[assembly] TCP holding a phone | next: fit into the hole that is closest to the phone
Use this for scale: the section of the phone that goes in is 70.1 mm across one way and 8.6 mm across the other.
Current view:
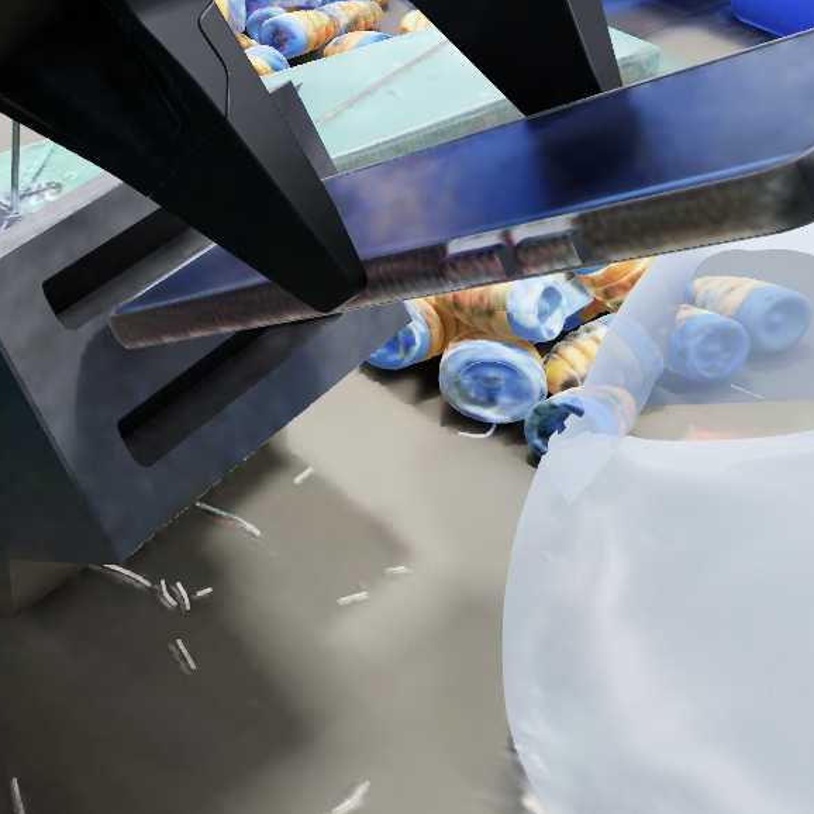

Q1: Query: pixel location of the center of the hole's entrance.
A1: (170, 233)
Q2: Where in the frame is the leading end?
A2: (210, 265)
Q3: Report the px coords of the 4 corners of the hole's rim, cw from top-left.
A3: (38, 284), (261, 142), (285, 188), (66, 336)
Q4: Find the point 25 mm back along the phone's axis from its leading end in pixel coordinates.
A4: (280, 247)
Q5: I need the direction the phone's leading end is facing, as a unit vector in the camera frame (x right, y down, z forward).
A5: [-0.52, 0.16, 0.84]
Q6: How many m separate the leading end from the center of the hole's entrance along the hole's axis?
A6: 0.005 m
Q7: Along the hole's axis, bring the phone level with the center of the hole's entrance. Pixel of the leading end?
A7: (195, 268)
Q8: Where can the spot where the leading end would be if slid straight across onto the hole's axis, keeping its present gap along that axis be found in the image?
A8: (184, 228)
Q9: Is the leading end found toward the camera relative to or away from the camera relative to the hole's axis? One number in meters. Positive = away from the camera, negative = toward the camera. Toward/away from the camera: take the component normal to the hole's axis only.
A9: +0.004
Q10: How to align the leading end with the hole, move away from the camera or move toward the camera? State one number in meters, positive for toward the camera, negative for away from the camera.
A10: +0.004
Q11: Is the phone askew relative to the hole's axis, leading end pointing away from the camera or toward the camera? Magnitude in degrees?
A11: Away, 0.6°
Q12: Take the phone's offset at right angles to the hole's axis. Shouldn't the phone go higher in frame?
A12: Yes
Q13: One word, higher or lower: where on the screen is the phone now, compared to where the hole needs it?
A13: lower
